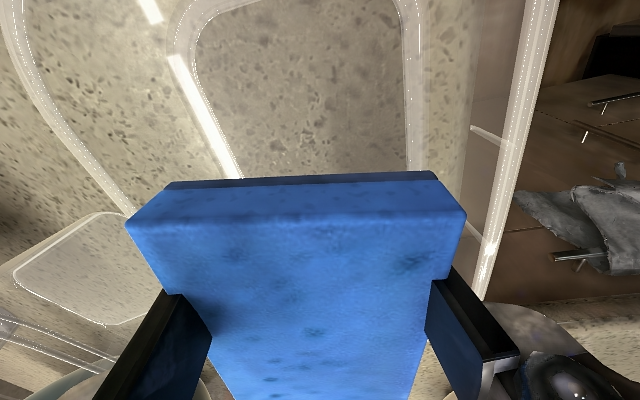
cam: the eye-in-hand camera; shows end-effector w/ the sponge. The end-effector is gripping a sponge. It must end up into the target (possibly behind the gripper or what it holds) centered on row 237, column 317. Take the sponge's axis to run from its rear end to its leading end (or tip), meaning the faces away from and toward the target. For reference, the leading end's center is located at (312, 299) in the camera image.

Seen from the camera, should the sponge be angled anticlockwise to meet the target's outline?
Yes
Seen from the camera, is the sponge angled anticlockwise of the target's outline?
No
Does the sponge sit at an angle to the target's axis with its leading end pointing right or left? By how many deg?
0°
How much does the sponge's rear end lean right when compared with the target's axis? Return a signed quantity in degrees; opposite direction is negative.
0
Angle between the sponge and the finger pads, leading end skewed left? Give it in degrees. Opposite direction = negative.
-8
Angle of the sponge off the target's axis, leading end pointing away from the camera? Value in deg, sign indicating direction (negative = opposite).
+3
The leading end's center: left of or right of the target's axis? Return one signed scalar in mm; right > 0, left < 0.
-0.2
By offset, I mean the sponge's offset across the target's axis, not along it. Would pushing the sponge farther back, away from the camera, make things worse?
Yes
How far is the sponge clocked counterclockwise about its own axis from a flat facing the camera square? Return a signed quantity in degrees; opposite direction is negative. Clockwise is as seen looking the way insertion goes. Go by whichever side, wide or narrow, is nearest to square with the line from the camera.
+7
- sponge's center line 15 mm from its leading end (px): (310, 338)
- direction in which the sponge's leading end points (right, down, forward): [0.04, -0.54, 0.84]
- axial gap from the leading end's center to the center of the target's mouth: 9.4 mm
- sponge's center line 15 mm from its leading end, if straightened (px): (310, 339)
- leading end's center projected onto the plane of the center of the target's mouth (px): (314, 279)
